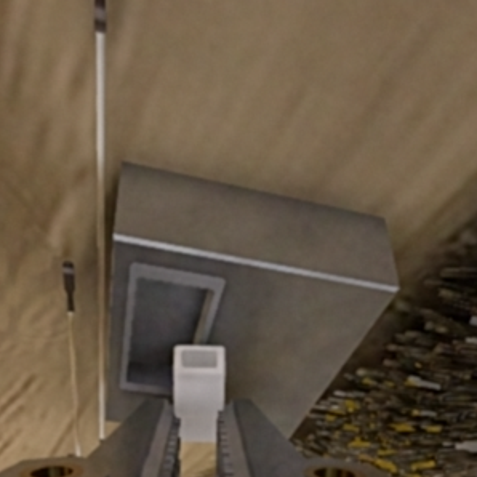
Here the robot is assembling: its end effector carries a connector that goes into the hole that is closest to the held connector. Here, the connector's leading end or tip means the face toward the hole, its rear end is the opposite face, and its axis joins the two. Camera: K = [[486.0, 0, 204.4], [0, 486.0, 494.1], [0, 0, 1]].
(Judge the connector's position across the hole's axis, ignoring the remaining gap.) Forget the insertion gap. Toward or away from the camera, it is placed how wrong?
Too far away from the camera
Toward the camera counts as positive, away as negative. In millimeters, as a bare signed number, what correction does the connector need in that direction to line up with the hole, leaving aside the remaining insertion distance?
10
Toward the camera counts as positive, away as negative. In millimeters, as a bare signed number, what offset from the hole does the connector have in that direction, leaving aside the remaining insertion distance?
-10
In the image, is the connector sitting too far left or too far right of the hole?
Right
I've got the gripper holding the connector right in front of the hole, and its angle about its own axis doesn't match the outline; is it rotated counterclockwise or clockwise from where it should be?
It's rotated 11° counterclockwise from where it should be.
